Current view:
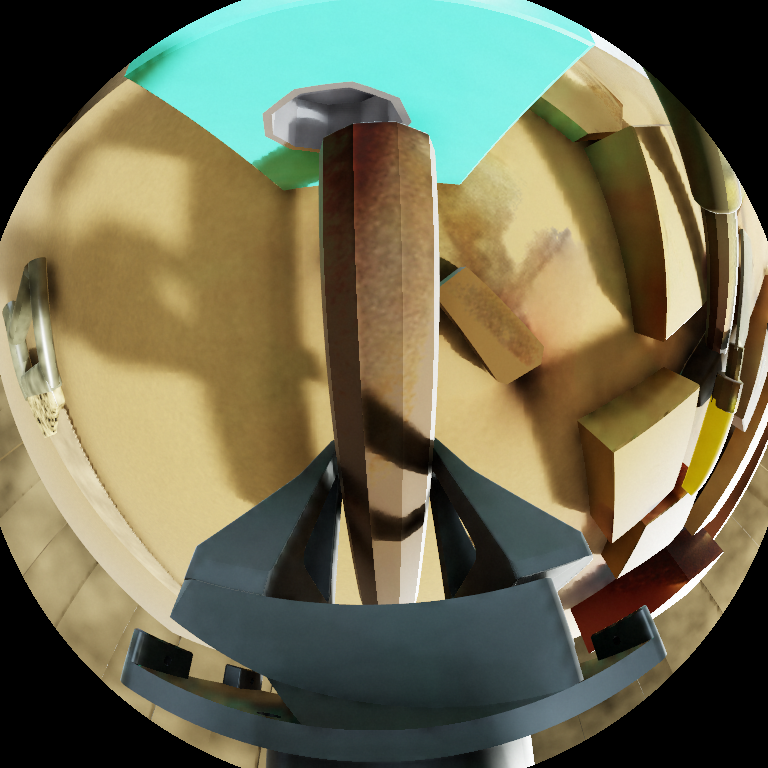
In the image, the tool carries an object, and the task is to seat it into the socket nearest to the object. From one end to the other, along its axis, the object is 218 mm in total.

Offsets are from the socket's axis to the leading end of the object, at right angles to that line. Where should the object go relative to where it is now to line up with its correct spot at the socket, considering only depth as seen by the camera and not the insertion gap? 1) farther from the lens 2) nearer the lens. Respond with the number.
2
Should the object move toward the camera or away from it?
toward
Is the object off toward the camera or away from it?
away
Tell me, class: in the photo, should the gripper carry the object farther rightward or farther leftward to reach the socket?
It should carry it farther leftward.
